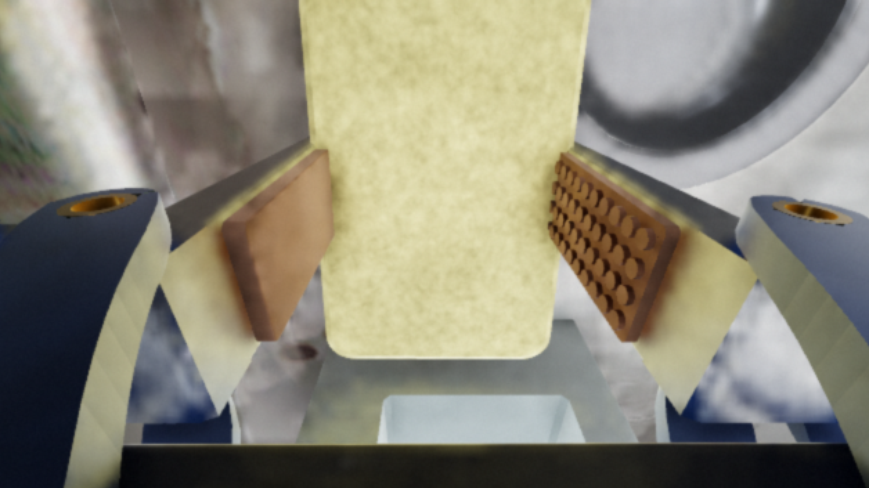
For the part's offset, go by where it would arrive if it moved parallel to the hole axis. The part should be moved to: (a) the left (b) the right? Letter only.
b
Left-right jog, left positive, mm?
-14.7 mm
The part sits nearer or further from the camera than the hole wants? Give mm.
Further, 7.8 mm.
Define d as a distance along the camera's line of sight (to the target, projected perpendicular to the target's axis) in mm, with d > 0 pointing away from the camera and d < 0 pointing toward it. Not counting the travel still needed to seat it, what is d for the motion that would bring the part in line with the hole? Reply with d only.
-7.8
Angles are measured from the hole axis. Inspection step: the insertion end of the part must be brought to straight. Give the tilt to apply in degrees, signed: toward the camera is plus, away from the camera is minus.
-13°
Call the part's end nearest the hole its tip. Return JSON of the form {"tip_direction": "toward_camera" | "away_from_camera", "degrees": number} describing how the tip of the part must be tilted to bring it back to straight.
{"tip_direction": "away_from_camera", "degrees": 13}
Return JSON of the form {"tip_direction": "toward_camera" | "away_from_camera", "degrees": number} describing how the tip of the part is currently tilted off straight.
{"tip_direction": "toward_camera", "degrees": 13}
